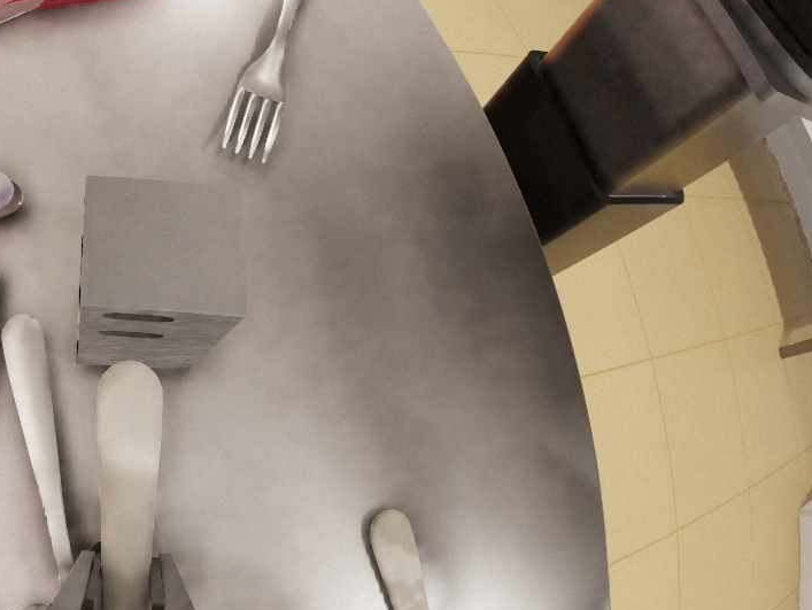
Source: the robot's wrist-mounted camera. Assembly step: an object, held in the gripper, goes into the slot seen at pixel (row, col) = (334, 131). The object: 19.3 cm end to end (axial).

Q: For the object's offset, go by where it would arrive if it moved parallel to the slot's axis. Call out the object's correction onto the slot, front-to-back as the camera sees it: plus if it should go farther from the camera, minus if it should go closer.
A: +6.9 mm

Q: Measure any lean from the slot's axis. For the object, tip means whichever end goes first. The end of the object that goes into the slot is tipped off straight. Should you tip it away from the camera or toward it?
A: away

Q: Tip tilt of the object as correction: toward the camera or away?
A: As correction, the tip should be tilted 3° away from the camera.

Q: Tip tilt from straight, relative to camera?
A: 3° toward the camera.
